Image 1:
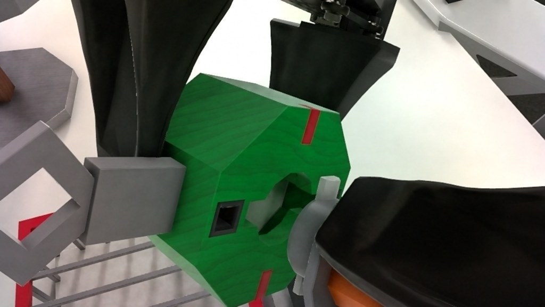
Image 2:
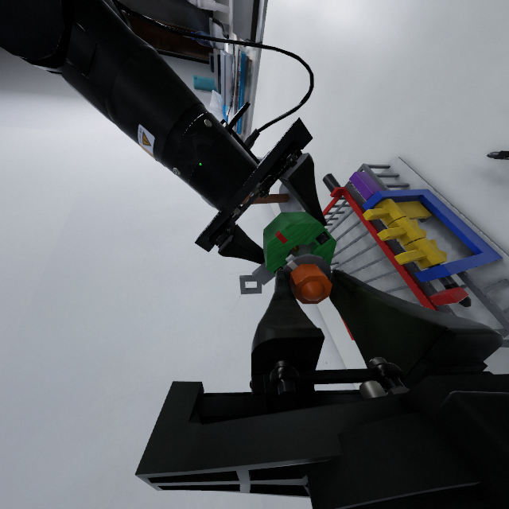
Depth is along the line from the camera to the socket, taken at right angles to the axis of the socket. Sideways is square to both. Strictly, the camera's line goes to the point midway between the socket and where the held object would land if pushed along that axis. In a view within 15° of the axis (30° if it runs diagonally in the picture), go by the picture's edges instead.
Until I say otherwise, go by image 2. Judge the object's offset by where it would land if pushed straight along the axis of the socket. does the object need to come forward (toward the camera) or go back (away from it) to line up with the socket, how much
forward, 1.5 mm

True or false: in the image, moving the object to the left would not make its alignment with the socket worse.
False

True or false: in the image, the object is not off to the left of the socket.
False

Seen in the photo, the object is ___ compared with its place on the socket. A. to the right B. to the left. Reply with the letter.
B

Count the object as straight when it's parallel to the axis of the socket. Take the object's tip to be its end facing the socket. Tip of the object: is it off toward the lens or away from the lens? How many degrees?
Away from the lens, 4°

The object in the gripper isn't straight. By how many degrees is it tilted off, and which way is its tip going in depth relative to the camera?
4°, tip away from the camera
